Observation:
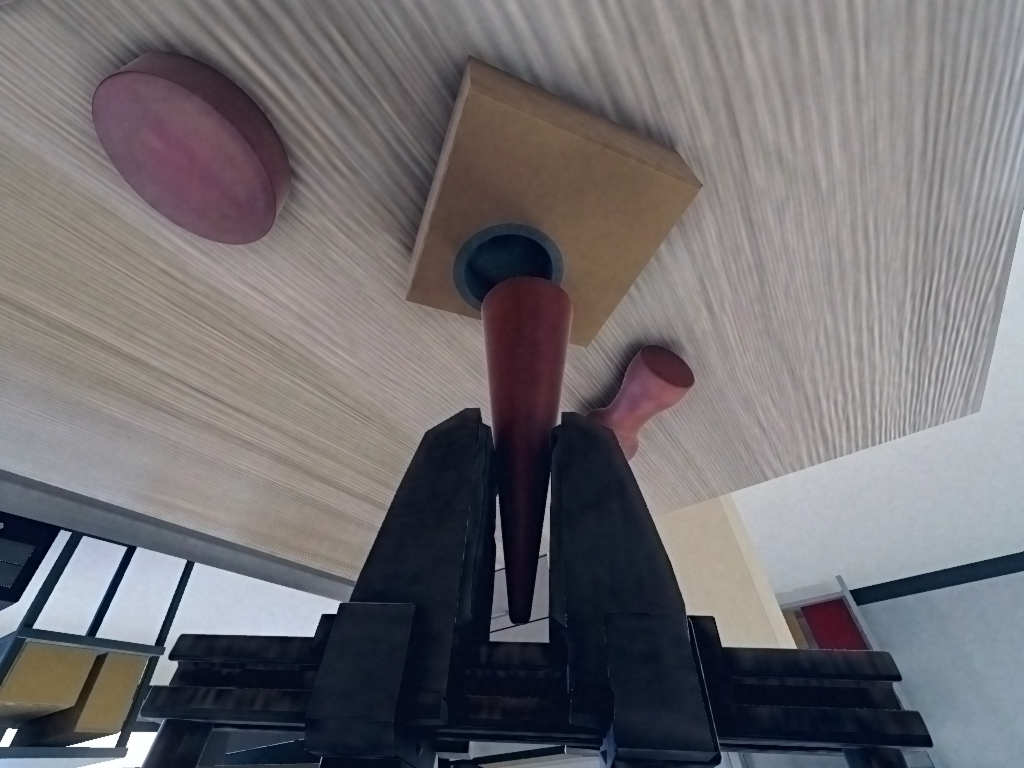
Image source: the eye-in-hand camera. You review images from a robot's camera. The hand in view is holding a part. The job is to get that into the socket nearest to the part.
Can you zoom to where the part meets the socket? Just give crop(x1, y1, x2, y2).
crop(280, 160, 800, 680)
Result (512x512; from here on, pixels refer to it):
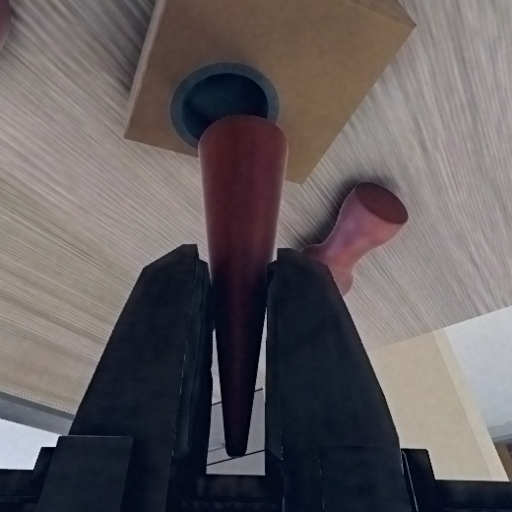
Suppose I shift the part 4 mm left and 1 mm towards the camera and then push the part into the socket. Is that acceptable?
Not yet. Tilt the part's rear end 6.4° right and 3.0° towards the camera, pivoting on its leading end. Then make that move, and push it straight in.
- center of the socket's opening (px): (225, 112)
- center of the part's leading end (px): (243, 149)
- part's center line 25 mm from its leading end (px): (242, 223)
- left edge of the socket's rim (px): (182, 118)
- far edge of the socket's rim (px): (230, 146)
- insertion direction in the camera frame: [-0.08, -0.75, 0.66]
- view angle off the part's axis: 43.5°
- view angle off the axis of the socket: 35.5°
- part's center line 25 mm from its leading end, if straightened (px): (253, 218)
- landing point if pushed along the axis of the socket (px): (237, 113)
